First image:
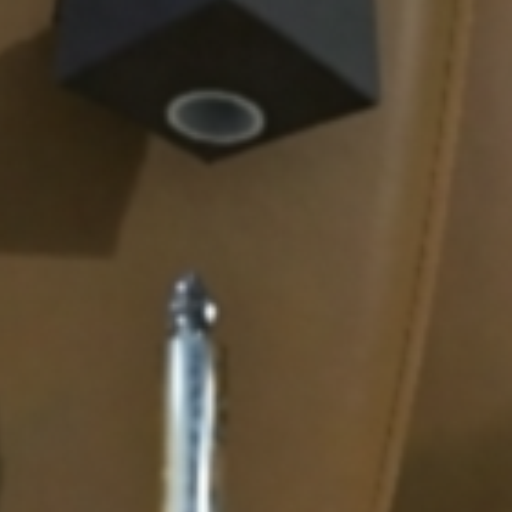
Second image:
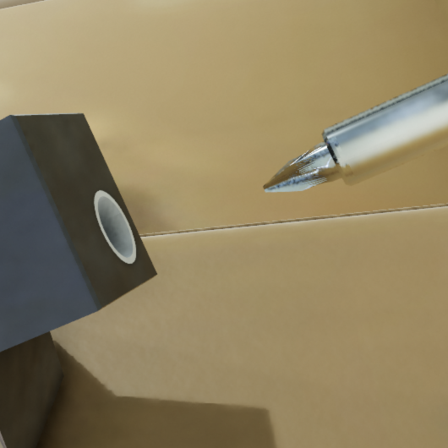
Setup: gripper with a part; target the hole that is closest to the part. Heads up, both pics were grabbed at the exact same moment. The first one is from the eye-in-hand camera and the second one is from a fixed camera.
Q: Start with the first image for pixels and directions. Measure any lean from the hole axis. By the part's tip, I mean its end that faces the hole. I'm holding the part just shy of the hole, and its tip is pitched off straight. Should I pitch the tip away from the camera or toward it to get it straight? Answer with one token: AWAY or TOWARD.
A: AWAY
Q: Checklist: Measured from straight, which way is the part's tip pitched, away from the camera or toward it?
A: The tip is pitched 4.0° toward the camera.
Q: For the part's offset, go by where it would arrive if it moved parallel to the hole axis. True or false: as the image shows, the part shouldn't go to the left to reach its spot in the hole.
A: True
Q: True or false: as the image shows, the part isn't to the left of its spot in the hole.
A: False
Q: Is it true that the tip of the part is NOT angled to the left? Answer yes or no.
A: no
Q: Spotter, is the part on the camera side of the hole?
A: No
